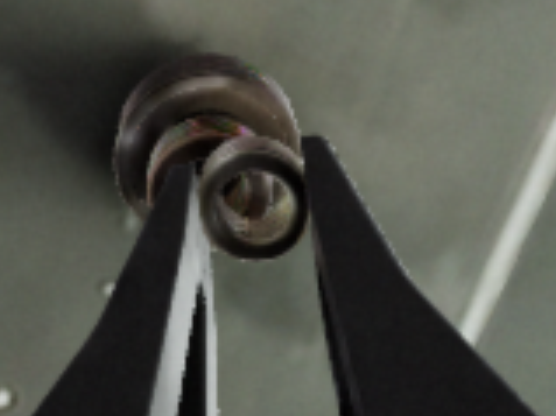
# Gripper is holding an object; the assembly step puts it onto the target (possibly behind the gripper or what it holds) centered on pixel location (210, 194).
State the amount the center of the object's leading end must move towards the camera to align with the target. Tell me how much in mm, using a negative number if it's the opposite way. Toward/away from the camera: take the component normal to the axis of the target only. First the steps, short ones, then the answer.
Leading end at [253, 186], target at [210, 194]
Gap along the axis ≈ 2.2 mm
Pushed straight on, it lands at [252, 179]
Its miss has a component of 10.0 px towards the camera
Scale that way ≈ 6.06 px/mm
Offset = 10.0 / 6.06 = 1.7 mm
Answer: -1.7
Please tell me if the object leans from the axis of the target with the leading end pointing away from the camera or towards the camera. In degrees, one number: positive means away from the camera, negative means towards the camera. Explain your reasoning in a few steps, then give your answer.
Leading end at [253, 186]
10 mm back along its center line: [253, 211]
If it were straight, that would be at [259, 222]
The difference has a component of 10.6 px towards the camera
At about 6.63 px/mm, that's 10.6 / 6.63 = 1.6 mm
Its back end leans asin(1.6 / 10) = 9° that way, so its leading end points away from the camera
Answer: +9
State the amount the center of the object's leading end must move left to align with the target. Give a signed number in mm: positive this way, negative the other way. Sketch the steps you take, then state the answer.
Leading end at [253, 186], target at [210, 194]
Gap along the axis ≈ 2.2 mm
Pushed straight on, it lands at [252, 179]
Its miss has a component of 43.7 px right
Scale that way ≈ 6.7 px/mm
Offset = 43.7 / 6.7 = 6.5 mm
Answer: +6.5
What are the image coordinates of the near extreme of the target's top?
[203, 135]
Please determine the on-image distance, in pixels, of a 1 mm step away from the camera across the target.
6.0
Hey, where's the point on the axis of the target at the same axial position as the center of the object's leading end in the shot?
[210, 201]
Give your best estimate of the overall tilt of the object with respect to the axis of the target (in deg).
10
